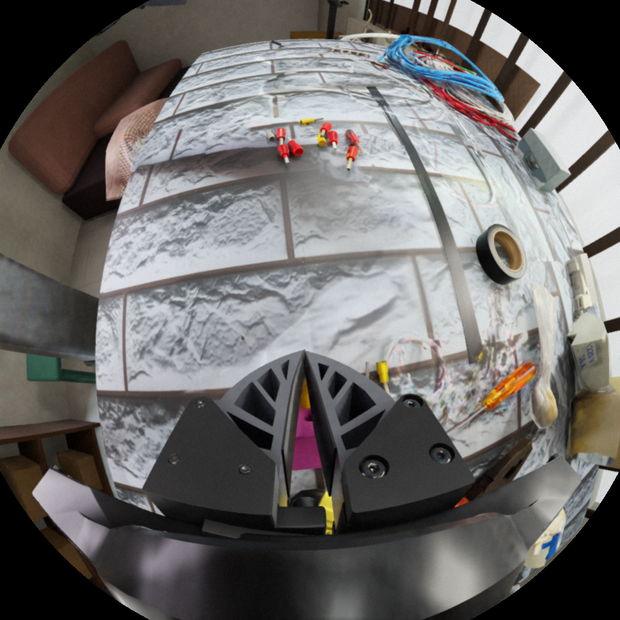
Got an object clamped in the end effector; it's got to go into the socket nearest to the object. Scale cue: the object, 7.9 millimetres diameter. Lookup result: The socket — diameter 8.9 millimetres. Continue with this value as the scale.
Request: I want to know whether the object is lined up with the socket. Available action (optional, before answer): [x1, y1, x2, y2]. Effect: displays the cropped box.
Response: [250, 360, 350, 460]
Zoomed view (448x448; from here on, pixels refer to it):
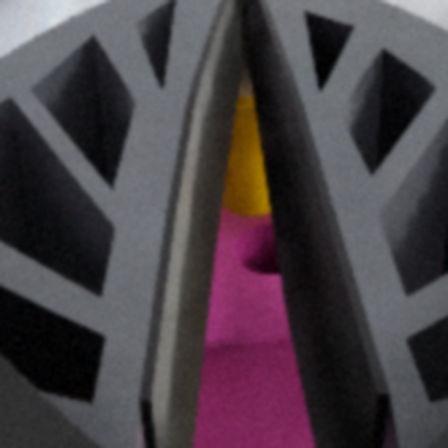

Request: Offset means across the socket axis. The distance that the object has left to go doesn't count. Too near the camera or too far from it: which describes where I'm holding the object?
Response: Too far from it.

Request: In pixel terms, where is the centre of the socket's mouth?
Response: [272, 248]

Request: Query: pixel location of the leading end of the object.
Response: [251, 197]

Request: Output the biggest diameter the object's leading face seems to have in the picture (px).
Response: 66 px

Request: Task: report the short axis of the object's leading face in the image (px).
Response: 40 px

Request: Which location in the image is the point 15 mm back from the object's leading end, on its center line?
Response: [245, 96]

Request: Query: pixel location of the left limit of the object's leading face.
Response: [218, 198]

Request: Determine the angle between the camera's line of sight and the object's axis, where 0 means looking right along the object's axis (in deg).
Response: 51 degrees

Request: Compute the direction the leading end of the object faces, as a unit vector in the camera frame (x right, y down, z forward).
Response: [0.04, 0.96, 0.29]

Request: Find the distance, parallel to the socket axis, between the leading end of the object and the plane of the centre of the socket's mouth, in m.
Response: 0.001 m

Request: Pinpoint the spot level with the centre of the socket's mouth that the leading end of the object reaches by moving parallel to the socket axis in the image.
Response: [252, 201]

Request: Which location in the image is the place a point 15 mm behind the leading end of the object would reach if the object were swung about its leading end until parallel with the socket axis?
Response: [247, 96]

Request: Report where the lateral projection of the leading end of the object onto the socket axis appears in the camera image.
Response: [272, 243]
